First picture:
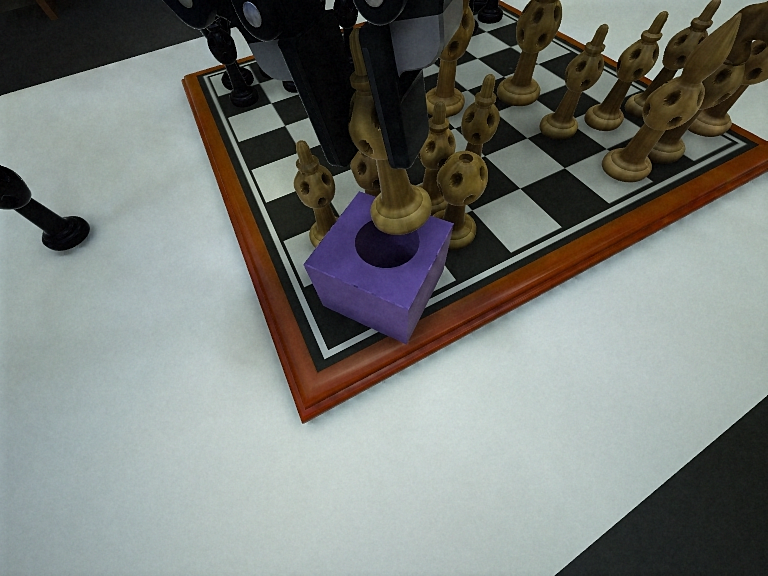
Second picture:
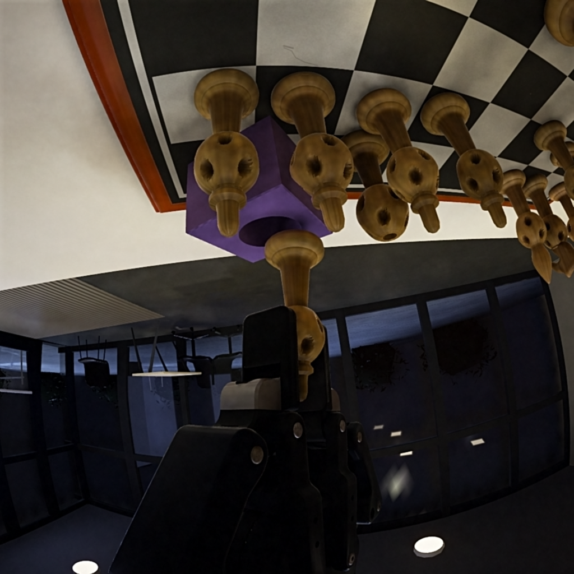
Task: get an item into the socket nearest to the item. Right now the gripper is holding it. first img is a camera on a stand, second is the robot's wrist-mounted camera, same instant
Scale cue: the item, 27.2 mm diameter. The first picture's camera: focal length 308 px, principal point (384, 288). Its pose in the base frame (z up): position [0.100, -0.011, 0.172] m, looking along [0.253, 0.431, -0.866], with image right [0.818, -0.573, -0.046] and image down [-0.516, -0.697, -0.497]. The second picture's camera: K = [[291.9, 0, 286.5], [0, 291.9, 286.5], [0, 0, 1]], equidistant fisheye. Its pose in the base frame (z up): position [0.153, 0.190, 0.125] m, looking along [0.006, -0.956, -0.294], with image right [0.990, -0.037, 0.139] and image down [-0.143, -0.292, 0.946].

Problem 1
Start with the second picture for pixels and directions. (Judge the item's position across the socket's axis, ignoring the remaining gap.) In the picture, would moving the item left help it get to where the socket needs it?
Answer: Yes
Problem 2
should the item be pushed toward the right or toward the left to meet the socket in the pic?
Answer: toward the left
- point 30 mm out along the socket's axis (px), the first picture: (384, 191)
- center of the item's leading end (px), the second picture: (294, 245)
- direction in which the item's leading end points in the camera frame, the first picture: [0.22, 0.54, 0.81]
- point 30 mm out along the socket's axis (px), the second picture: (278, 292)
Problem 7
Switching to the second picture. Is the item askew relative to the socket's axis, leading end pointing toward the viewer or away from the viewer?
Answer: away
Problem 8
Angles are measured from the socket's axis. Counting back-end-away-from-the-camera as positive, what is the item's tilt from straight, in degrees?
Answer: -9 degrees
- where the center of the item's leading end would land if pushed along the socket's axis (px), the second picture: (291, 227)
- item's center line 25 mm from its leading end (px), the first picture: (390, 166)
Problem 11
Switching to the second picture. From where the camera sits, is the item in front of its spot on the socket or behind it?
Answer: in front
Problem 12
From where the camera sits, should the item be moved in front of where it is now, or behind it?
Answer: behind
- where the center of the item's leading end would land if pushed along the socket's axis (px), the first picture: (401, 228)
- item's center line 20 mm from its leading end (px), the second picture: (295, 284)
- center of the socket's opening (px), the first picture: (387, 241)
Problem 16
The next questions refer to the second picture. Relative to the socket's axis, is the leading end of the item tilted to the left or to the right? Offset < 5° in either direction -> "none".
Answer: right
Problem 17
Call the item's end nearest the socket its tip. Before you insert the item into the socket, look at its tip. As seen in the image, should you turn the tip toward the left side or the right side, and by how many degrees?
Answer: The left side, 6 degrees
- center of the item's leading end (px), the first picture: (401, 213)
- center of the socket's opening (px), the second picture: (270, 232)
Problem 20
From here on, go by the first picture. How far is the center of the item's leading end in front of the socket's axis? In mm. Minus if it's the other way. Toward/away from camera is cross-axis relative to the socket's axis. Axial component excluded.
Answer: -7.6
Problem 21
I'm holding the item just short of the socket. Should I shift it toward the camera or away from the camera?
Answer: I should shift it toward the camera.
